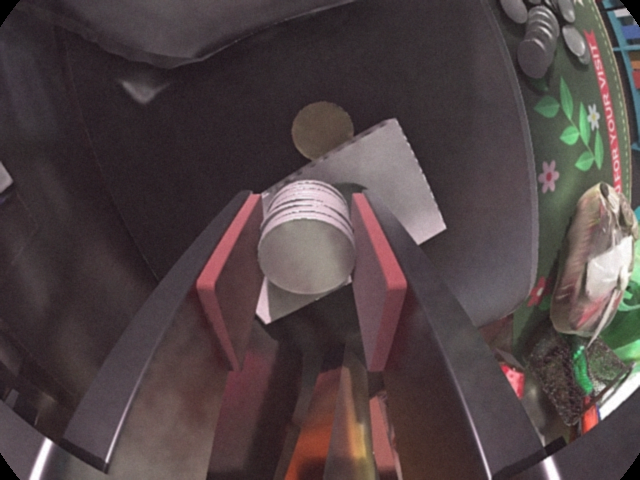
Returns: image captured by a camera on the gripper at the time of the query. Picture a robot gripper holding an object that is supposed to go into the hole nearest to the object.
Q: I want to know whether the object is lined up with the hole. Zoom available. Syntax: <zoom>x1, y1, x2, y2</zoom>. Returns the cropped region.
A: <zoom>160, 70, 440, 350</zoom>
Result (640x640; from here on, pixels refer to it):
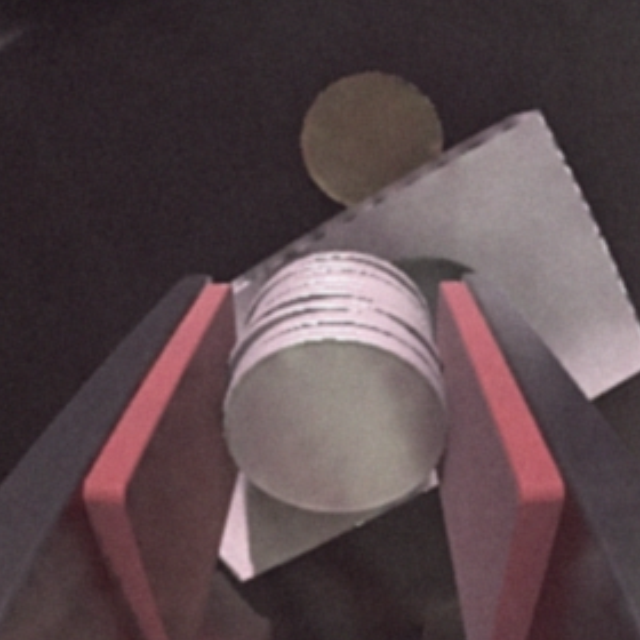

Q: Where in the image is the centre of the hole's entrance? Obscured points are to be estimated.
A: [424, 345]

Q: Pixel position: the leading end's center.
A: [338, 335]

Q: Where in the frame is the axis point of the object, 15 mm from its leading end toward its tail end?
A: [334, 400]

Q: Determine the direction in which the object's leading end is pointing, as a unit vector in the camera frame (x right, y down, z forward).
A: [-0.01, -0.58, 0.82]

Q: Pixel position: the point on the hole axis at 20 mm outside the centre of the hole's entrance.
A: [442, 398]

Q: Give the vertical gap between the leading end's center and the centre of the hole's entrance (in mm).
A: 7.2

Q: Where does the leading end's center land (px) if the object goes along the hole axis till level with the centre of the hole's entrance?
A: [339, 321]

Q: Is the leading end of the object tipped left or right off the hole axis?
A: right

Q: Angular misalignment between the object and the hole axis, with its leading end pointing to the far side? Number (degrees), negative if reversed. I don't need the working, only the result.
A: -12

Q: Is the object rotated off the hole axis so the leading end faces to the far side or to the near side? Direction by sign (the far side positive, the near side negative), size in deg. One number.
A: -12

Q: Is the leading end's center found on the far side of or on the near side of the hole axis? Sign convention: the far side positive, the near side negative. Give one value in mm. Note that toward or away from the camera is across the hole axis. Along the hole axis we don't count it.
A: -5.9

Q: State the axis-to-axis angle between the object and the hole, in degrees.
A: 13
